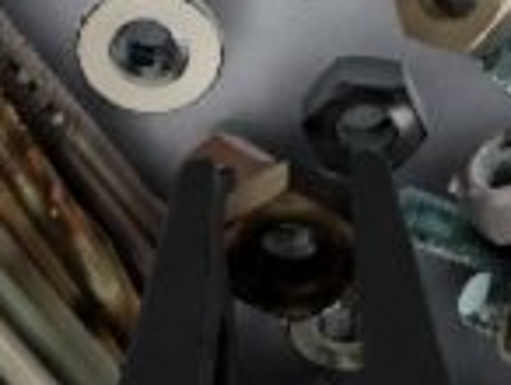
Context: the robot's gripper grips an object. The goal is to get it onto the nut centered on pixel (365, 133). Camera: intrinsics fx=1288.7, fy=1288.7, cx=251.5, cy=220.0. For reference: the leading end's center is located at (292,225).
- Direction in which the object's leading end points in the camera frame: [0.03, -0.52, 0.85]
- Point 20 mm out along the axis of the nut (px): (374,250)
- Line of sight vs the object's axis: 32°
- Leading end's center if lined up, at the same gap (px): (369,181)
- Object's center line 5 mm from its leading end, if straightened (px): (292,255)
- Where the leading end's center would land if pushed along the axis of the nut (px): (292,176)
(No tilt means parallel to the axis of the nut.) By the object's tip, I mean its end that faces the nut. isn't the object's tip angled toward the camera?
no
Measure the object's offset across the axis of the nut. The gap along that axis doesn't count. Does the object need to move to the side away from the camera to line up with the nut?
No
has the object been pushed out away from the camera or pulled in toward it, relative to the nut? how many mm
pushed out away from the camera, 5.7 mm
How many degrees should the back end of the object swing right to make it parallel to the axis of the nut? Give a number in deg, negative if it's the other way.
0
